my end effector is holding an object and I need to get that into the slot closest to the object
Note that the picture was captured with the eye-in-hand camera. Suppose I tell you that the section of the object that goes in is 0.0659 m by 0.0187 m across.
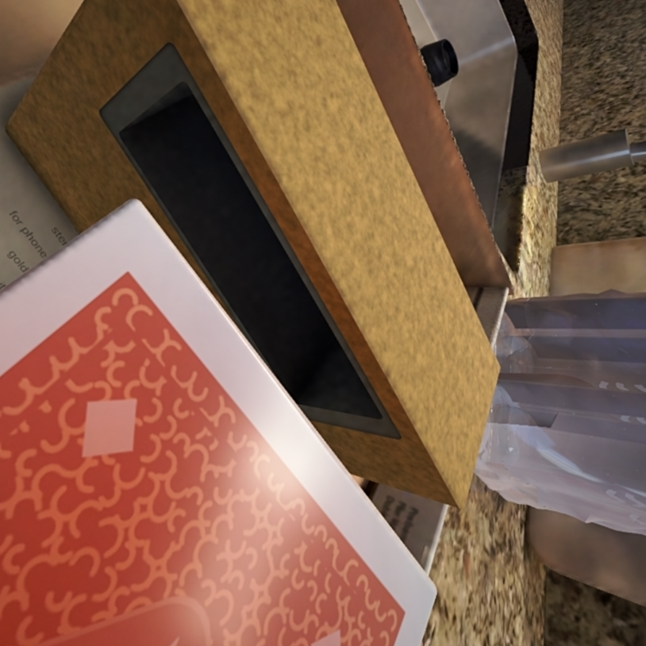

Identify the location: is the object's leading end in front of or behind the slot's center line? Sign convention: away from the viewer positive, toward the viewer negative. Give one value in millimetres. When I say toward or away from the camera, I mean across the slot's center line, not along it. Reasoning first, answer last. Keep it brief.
Leading end at x=264, y=409, slot at x=252, y=278
Gap along the axis ≈ 21.4 mm
Pushed straight in, it lands at x=333, y=307
Its miss has a component of 27.6 px toward the viewer
Scale that way ≈ 3.39 px/mm
Offset = 27.6 / 3.39 = 8.1 mm
Answer: -8.1
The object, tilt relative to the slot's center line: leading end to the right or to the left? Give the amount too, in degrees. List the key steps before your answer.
Leading end at x=264, y=409
20 mm back along its center line: x=161, y=555
If it were straight, that would be at x=164, y=558
The difference has a component of 2.2 px to the left
At about 9.69 px/mm, that's 2.2 / 9.69 = 0.2 mm
Its back end leans asin(0.2 / 20) = 1° that way, so its leading end points to the right
Answer: right, 1 degree
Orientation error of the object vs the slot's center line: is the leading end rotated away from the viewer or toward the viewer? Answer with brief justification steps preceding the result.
Leading end at x=264, y=409
20 mm back along its center line: x=161, y=555
If it were straight, that would be at x=164, y=558
The difference has a component of 1.8 px away from the viewer
At about 1.28 px/mm, that's 1.8 / 1.28 = 1.4 mm
Its back end leans asin(1.4 / 20) = 4° that way, so its leading end points toward the viewer
Answer: toward
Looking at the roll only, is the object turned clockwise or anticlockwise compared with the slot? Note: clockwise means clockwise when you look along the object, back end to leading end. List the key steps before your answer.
Across its leading end, its midline runs from x=110, y=214 to x=383, y=559
Matched to the slot, that would run from x=118, y=209 to x=368, y=551
So it's rolled about 5° anticlockwise
Answer: anticlockwise
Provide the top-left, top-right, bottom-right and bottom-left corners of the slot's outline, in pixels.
x=117, y=133, x=186, y=77, x=384, y=420, x=294, y=403
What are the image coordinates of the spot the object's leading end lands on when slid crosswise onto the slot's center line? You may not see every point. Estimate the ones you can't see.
x=177, y=361
